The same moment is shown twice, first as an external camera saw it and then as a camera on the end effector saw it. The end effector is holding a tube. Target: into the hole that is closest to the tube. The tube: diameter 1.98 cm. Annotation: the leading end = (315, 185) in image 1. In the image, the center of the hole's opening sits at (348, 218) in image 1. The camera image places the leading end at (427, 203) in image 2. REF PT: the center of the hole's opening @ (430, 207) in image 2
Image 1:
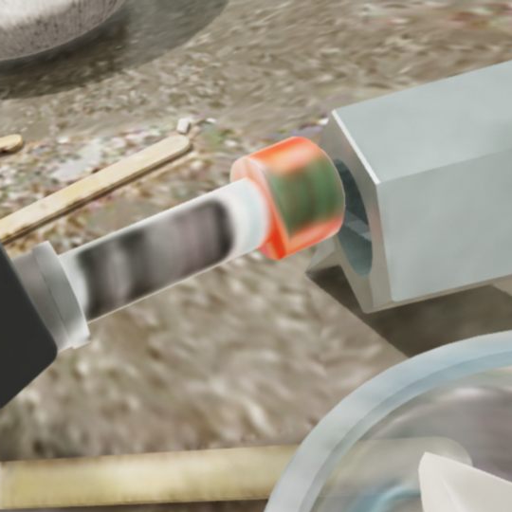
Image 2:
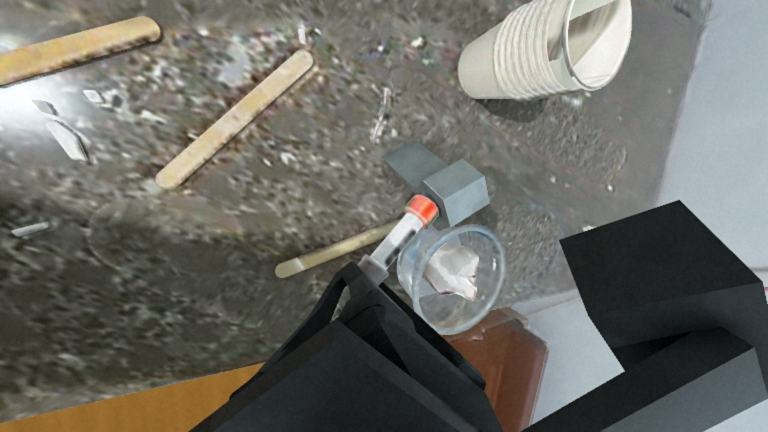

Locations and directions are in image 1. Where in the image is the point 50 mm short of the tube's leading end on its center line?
(69, 290)

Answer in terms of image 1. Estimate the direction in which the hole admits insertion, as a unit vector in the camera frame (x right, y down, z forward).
[0.96, -0.25, -0.10]

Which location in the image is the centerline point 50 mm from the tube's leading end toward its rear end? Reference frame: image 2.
(377, 264)

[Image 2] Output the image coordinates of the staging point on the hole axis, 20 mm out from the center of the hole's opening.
(406, 221)

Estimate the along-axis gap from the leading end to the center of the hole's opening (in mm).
4.1 mm

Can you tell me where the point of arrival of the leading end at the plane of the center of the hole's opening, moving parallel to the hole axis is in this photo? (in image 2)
(432, 200)

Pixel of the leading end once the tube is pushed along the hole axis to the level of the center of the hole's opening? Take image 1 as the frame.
(337, 179)

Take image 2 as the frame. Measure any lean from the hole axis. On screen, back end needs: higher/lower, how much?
Higher, 18.7°

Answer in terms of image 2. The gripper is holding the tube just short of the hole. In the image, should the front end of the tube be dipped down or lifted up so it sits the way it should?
down

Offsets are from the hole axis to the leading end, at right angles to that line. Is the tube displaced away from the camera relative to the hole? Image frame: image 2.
No
